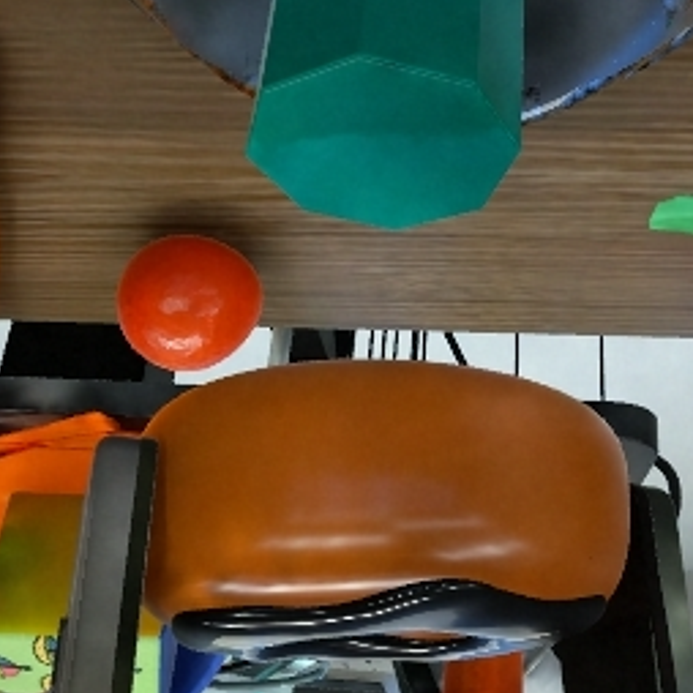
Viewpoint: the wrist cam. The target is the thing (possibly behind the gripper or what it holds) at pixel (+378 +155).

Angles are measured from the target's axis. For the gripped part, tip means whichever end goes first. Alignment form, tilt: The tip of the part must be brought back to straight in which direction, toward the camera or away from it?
The tip must be brought back 4° away from the camera.
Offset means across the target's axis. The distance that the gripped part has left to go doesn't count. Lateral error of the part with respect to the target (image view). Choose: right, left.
Right
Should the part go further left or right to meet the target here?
left
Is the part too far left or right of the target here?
right
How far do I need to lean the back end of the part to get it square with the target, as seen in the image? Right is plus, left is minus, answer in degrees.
-4°
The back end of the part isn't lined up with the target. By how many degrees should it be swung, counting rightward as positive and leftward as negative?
-4°
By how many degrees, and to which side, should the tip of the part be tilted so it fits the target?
4° to the right
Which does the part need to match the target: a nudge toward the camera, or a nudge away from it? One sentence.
It needs a nudge toward the camera.
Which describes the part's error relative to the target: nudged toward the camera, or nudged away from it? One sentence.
It's nudged away from the camera.
